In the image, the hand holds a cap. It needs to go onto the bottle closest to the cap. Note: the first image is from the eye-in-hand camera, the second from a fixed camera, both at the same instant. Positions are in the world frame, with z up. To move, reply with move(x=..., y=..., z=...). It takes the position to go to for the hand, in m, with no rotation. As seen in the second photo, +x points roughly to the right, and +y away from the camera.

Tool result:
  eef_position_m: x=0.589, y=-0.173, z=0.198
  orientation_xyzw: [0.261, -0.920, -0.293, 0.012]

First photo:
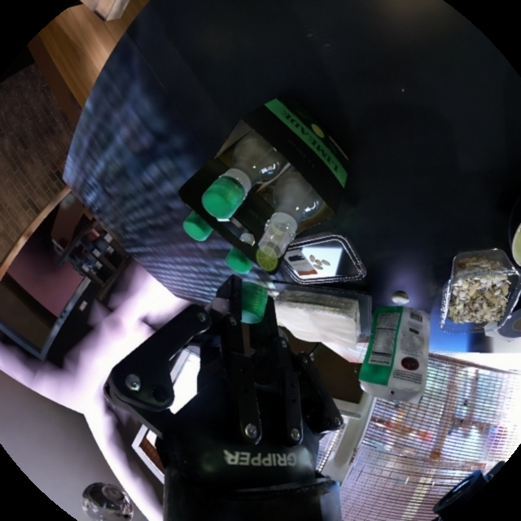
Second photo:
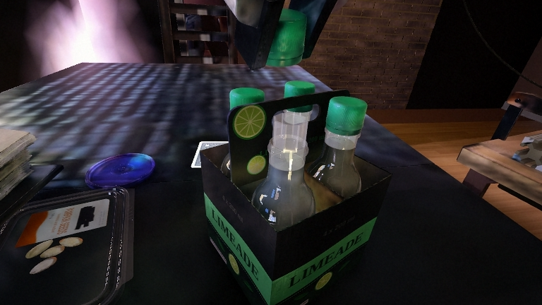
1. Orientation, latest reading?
[0.261, -0.920, -0.293, 0.012]
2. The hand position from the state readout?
x=0.589, y=-0.173, z=0.198
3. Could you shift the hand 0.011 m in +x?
move(x=0.600, y=-0.173, z=0.198)
